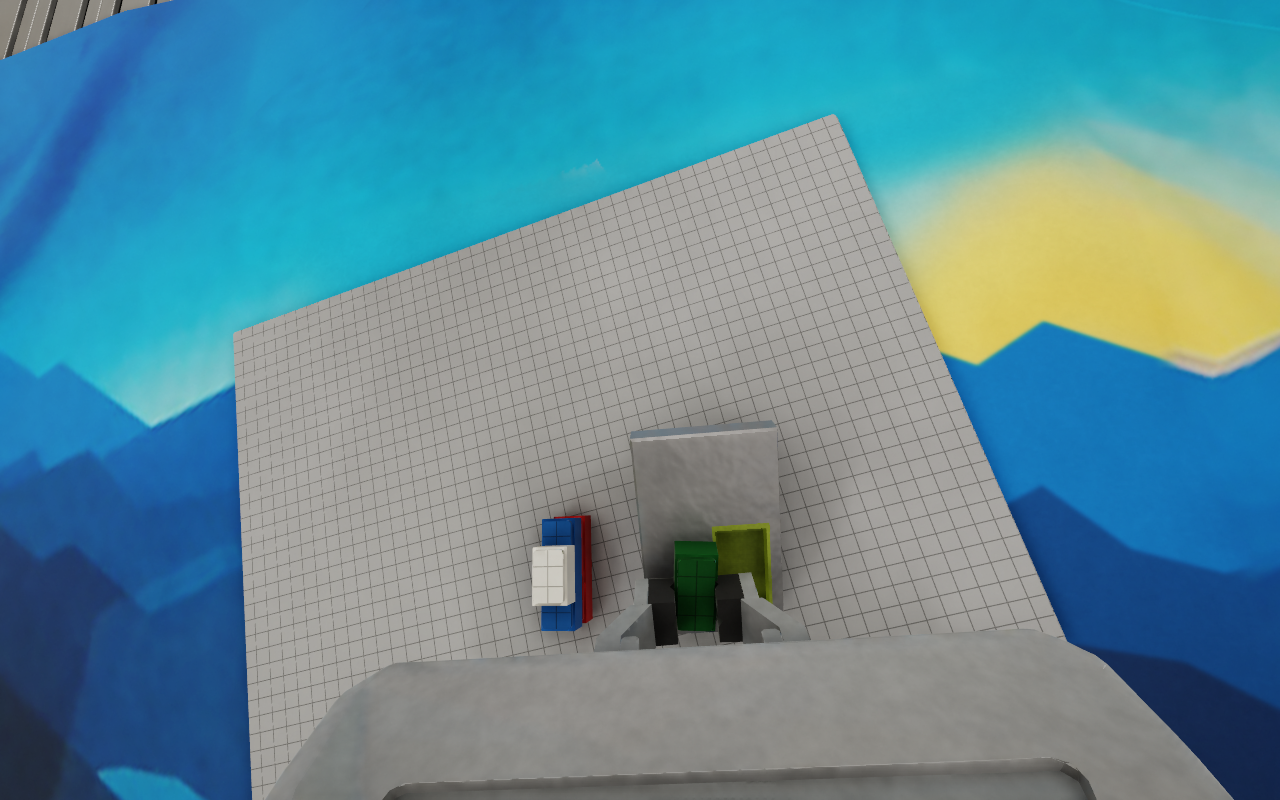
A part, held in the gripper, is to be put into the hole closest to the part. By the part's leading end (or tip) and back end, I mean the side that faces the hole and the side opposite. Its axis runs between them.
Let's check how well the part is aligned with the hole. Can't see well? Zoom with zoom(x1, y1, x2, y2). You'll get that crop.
zoom(560, 440, 790, 670)
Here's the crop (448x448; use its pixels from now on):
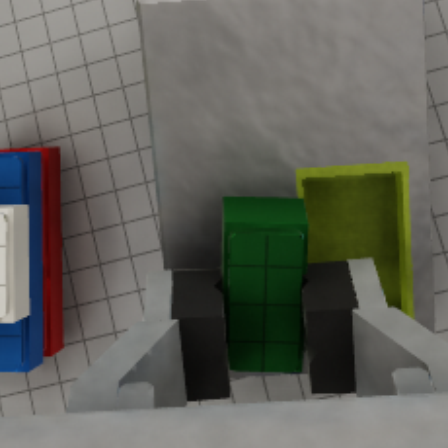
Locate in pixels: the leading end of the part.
[260, 269]
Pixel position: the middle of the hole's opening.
[356, 256]
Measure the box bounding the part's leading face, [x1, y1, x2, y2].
[219, 196, 303, 341]
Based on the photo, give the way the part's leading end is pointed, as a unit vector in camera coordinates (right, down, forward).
[0.04, -0.22, 0.97]
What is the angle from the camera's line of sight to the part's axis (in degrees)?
32.5
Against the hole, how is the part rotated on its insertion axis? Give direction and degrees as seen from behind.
Clockwise 5.6°
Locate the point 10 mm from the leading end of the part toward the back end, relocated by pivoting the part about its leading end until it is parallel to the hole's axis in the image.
[264, 299]
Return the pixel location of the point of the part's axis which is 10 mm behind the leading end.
[264, 299]
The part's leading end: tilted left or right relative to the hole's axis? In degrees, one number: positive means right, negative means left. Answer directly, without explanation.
0.0
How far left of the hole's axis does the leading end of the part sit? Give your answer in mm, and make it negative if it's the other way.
19.1
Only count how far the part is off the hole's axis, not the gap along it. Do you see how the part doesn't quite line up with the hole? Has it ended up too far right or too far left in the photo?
It's ended up too far left.
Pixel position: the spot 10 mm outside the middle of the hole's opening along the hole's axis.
[364, 285]
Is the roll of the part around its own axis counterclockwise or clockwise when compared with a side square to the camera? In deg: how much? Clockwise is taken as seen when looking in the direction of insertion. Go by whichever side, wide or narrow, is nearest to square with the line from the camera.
7.4° clockwise
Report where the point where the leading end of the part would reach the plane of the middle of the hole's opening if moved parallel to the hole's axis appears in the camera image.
[260, 265]
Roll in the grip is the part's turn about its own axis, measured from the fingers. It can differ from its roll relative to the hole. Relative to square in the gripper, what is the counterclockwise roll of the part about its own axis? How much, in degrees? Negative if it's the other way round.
-5.7
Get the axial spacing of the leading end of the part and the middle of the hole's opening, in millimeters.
1.5
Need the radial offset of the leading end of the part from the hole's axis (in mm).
19.2
